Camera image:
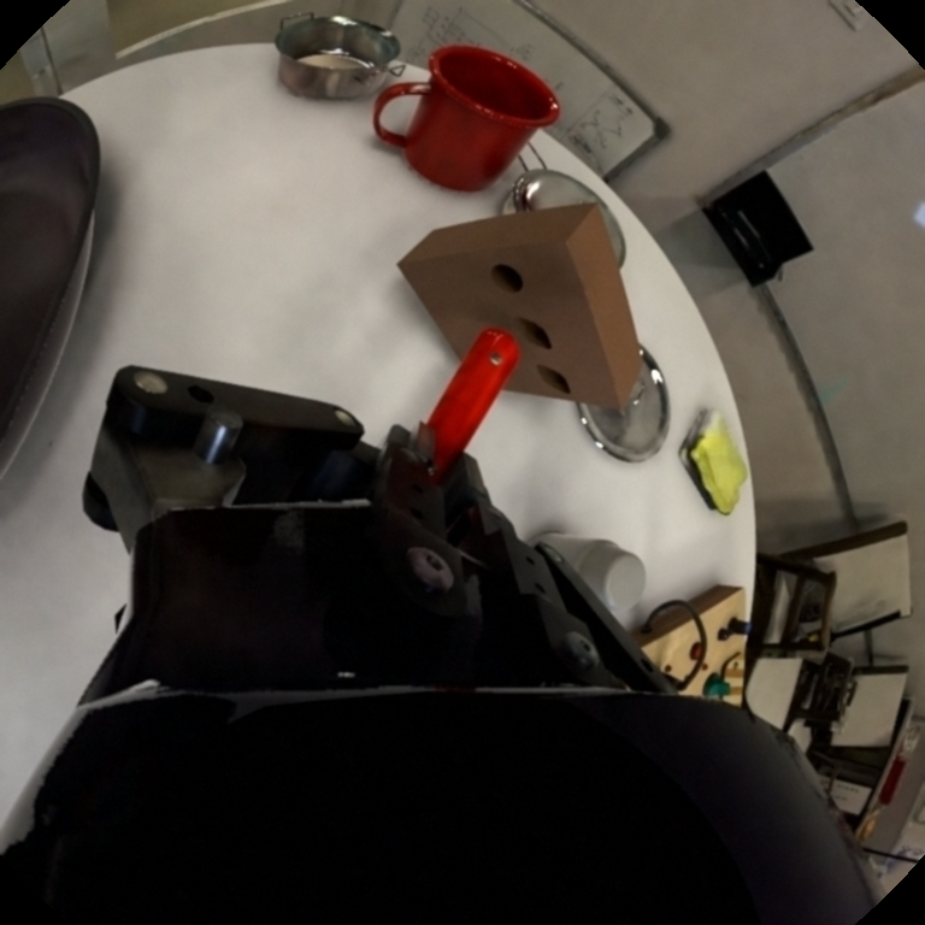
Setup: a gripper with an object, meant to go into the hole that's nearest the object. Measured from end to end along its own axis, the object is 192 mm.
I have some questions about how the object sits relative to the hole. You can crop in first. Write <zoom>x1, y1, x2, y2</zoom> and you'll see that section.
<zoom>390, 240, 600, 450</zoom>
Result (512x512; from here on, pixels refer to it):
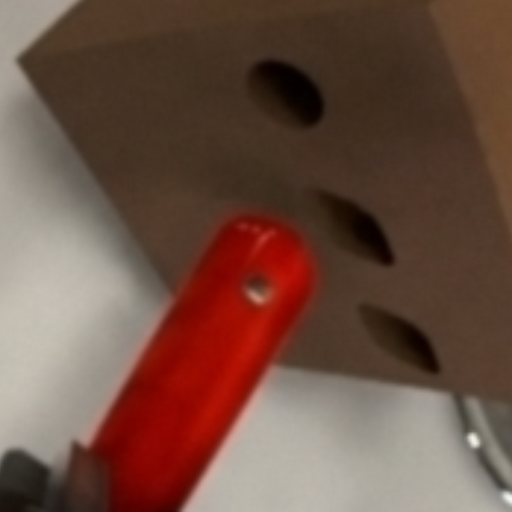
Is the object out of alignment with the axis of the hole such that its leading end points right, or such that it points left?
left
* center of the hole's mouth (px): (348, 226)
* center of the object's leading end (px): (285, 230)
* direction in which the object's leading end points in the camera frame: [0.47, -0.83, 0.28]
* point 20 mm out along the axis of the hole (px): (295, 303)
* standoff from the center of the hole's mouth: 9.7 mm
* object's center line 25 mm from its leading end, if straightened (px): (210, 332)
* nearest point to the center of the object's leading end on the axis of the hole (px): (323, 263)
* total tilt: 4°
